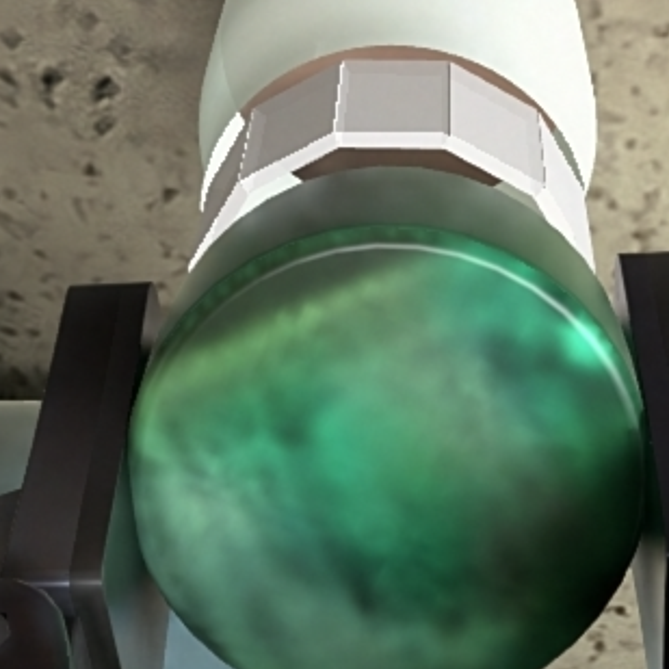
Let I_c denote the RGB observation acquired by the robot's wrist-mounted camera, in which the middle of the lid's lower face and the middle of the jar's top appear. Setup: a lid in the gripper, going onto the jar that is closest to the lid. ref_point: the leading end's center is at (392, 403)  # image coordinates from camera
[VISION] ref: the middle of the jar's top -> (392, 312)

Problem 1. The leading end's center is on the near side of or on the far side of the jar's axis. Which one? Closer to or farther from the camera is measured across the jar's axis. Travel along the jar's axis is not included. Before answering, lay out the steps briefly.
Leading end at (392, 403), jar at (392, 312)
Gap along the axis ≈ 7.1 mm
Pushed straight on, it lands at (394, 357)
Its miss has a component of 44.1 px to the far side
Scale that way ≈ 9.37 px/mm
Offset = 44.1 / 9.37 = 4.7 mm
Final answer: Far side

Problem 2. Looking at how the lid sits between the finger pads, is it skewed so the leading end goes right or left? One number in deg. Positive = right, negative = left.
0

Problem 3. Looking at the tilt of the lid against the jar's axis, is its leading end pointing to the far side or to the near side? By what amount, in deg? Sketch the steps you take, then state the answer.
If it were straight, the lid would be seen about 36° from end-on
It's seen about 22° from end-on
Its back end leans 36 - 22 = 14° to the near side, so its leading end points to the far side
Final answer: Far side, 14 deg
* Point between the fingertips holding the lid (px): (394, 344)
